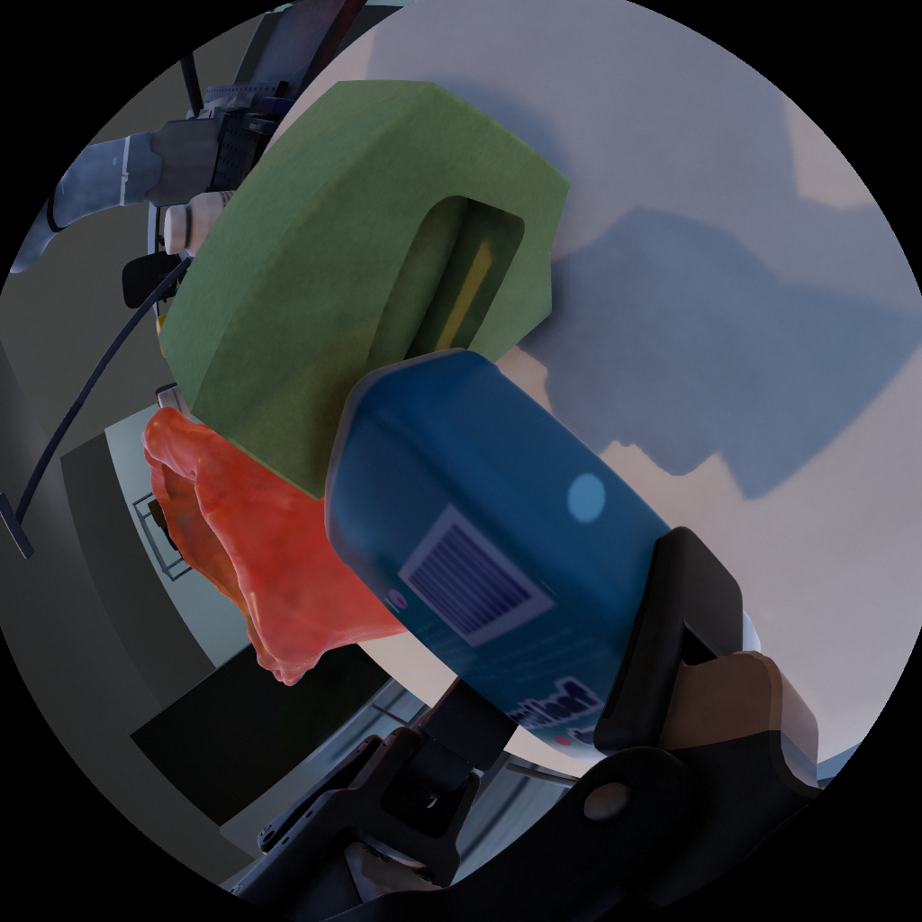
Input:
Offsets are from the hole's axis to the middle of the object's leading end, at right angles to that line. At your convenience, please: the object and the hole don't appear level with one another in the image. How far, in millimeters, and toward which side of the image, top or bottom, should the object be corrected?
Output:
Toward the top, 29 mm
